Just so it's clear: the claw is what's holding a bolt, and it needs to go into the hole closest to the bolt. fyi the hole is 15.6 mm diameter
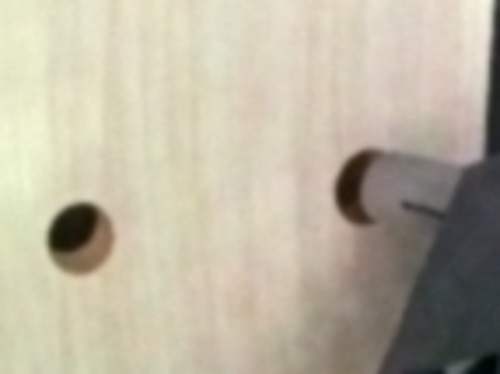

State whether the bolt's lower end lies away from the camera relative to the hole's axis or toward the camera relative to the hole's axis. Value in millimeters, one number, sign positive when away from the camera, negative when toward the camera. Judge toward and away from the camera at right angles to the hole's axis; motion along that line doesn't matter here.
1.6
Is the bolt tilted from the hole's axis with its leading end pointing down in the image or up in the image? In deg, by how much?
5° down
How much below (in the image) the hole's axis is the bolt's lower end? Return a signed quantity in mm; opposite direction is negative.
-1.6
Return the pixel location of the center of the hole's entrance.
[368, 187]
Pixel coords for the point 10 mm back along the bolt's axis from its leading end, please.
[422, 197]
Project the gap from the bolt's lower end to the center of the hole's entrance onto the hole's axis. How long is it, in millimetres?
4.0 mm
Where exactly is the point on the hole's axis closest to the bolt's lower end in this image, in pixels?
[379, 192]
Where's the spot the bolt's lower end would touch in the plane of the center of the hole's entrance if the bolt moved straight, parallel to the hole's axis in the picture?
[377, 182]
